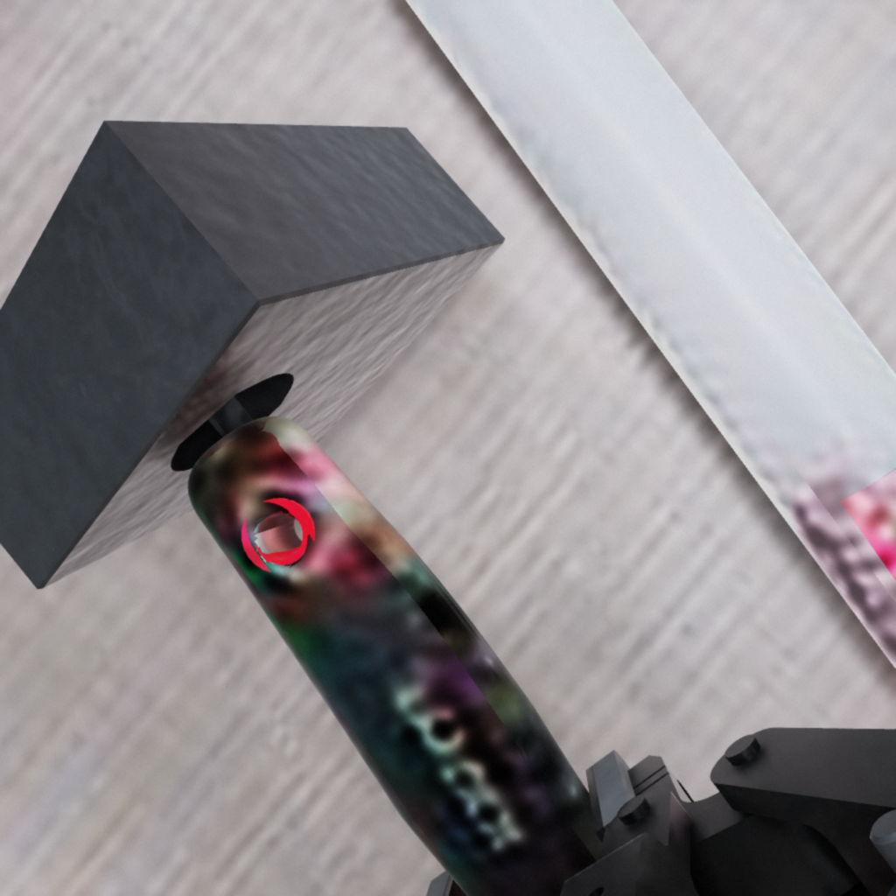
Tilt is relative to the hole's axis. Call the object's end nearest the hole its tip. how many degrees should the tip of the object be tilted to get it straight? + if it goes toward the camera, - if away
-3°
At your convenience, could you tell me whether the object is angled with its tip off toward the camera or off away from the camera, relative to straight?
Toward
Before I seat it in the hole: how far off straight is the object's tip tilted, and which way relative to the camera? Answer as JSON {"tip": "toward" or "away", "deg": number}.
{"tip": "toward", "deg": 3}
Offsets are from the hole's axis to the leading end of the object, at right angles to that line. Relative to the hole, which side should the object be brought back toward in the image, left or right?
Right
